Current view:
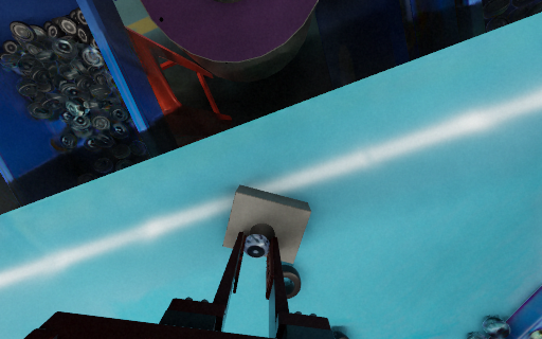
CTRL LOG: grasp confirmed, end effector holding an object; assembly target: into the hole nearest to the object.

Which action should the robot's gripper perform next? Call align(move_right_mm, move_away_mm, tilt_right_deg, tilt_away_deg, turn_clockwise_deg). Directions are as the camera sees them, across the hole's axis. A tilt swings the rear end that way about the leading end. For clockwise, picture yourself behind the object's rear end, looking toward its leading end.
align(3.8, -3.8, -1, -16, 0)
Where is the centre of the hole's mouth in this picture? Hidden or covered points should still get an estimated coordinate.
[262, 234]
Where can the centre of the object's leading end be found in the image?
[257, 240]
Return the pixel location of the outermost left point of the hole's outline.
[249, 233]
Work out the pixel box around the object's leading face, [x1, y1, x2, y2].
[246, 232, 268, 247]
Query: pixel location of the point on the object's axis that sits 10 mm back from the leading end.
[256, 250]
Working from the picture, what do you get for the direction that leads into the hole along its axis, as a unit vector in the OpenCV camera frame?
[0.02, -0.22, 0.97]
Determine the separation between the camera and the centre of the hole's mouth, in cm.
18.5 cm
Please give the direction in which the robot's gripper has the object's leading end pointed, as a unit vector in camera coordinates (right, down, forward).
[0.04, -0.48, 0.87]
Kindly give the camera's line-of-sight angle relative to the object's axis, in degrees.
50
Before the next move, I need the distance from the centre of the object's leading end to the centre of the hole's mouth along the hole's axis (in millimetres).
4.3
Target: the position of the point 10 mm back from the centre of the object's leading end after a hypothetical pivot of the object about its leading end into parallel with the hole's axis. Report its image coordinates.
[256, 247]
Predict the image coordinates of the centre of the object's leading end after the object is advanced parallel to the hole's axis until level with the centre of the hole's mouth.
[257, 237]
